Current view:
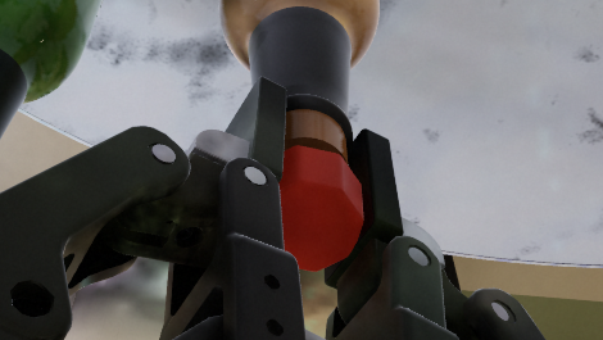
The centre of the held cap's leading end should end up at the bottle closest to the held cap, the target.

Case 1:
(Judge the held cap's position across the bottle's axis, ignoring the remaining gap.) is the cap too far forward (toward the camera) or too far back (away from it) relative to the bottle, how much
too far back, 1.8 mm
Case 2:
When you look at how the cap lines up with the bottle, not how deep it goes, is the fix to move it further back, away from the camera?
No
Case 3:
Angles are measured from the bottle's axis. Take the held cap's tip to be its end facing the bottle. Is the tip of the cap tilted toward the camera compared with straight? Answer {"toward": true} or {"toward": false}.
{"toward": false}
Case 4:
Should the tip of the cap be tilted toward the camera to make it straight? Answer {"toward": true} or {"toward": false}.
{"toward": true}
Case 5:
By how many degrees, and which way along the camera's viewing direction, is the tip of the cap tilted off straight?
6.0° away from the camera
